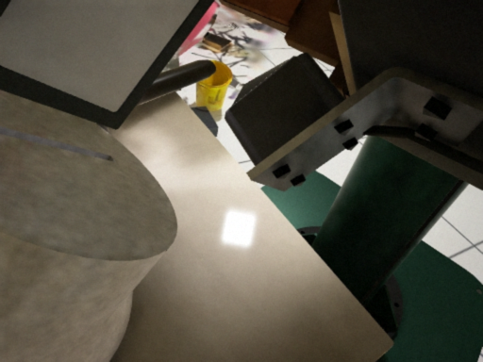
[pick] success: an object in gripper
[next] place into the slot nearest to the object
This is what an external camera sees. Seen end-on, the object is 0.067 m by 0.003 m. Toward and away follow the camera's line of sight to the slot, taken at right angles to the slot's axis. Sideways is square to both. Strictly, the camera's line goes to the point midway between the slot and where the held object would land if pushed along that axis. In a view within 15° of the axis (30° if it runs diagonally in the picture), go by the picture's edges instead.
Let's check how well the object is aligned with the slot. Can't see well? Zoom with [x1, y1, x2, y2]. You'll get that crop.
[0, 0, 270, 270]
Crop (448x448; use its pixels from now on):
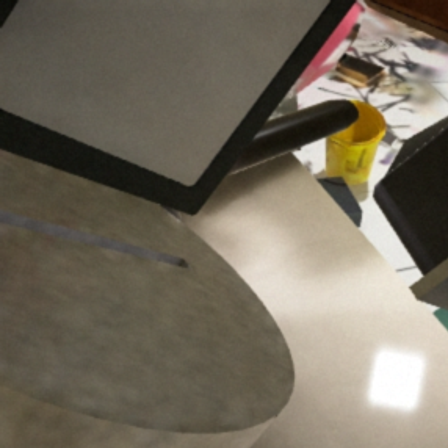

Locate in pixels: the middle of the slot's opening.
[81, 236]

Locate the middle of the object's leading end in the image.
[79, 174]

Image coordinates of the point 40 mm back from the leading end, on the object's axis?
[191, 13]

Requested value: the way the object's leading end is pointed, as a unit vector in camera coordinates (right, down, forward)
[-0.64, 0.75, 0.16]

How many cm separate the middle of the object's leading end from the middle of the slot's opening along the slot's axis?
1.5 cm

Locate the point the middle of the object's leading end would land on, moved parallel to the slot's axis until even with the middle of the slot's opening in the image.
[41, 228]

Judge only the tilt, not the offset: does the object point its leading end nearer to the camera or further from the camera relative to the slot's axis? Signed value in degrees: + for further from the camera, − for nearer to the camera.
0

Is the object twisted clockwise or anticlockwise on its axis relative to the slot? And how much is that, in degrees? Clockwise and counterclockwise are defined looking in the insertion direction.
Anticlockwise, 1 degree

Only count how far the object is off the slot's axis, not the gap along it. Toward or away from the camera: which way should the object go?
Away from the camera
